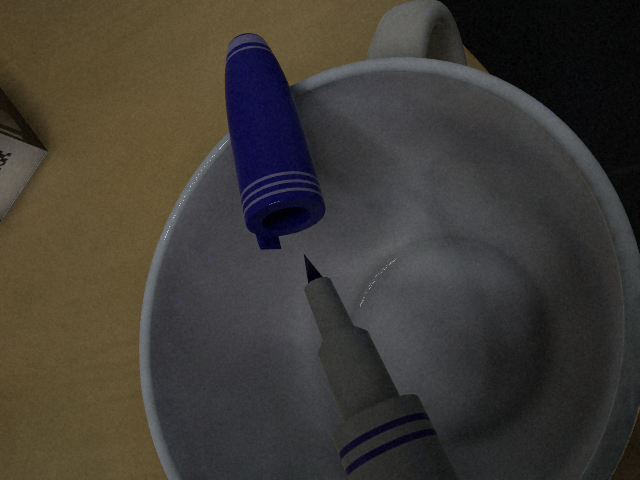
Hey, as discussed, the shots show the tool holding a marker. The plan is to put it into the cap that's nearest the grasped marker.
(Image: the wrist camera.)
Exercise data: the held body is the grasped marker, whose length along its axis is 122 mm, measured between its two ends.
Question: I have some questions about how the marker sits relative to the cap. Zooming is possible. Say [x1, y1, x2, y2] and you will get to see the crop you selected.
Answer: [200, 130, 490, 420]
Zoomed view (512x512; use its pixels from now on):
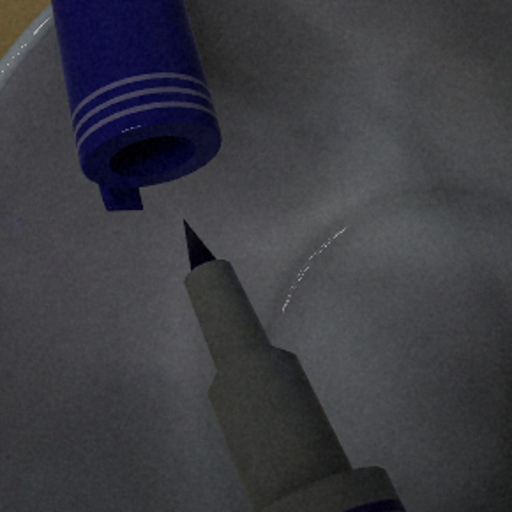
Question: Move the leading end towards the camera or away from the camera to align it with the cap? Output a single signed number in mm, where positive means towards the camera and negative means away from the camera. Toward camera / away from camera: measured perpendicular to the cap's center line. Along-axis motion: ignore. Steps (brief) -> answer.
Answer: Leading end at (183, 218), cap at (152, 157)
Gap along the axis ≈ 11.3 mm
Pushed straight in, it lands at (162, 131)
Its miss has a component of 22.6 px towards the camera
Scale that way ≈ 3.54 px/mm
Offset = 22.6 / 3.54 = 6.4 mm
Answer: -6.4
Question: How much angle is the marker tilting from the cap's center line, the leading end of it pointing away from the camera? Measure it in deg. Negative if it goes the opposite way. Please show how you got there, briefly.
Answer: If it were straight, the marker would be seen about 69° from end-on
It's seen about 58° from end-on
Its back end leans 69 - 58 = 11° towards the camera, so its leading end points away from the camera
Answer: 11
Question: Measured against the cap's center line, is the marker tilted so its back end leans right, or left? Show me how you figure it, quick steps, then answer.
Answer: Leading end at (183, 218)
30 mm back along its center line: (289, 458)
If it were straight, that would be at (247, 484)
The difference has a component of 45.4 px right
At about 10.03 px/mm, that's 45.4 / 10.03 = 4.5 mm
Its back end leans asin(4.5 / 30) = 9° that way, so its leading end points left
Answer: right
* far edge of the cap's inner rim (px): (157, 174)
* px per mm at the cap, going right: 8.0
